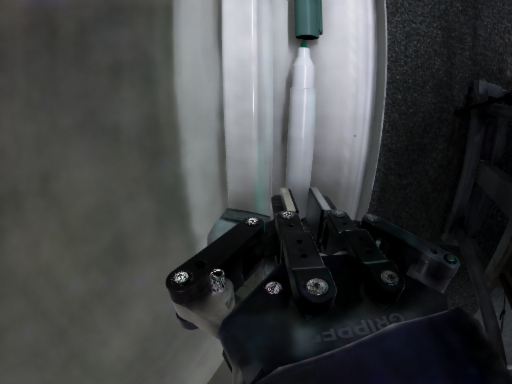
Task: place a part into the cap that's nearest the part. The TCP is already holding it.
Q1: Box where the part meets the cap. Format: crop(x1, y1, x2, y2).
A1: crop(240, 0, 340, 100)
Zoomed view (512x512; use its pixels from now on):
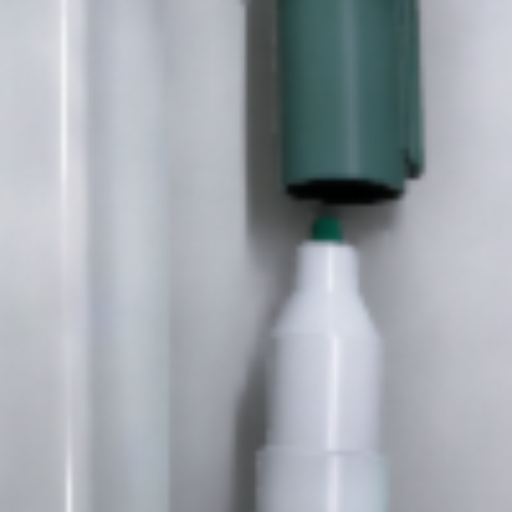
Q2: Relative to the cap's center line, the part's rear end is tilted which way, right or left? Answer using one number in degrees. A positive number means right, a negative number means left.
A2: -0.8
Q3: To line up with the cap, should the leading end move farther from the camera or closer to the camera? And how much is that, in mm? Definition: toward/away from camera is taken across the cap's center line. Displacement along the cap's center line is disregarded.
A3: Can't tell exactly from this view: probably between 4.0 mm closer and 8.0 mm farther. I'd look again from closer, or from another side.
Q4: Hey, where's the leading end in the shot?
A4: x=326, y=216
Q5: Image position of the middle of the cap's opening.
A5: x=341, y=191
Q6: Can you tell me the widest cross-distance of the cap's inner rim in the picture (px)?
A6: 115
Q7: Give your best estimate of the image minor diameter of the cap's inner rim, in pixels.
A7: 25
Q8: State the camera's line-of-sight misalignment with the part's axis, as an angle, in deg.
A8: 77.4
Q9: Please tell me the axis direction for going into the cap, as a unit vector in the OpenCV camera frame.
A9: [-0.01, -0.91, -0.42]
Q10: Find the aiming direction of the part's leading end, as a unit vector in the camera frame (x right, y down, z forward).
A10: [0.00, -0.91, -0.41]
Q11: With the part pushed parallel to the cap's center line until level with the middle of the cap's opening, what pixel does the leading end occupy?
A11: x=326, y=189
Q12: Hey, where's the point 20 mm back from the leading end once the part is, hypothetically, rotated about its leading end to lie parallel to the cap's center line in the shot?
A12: x=327, y=373
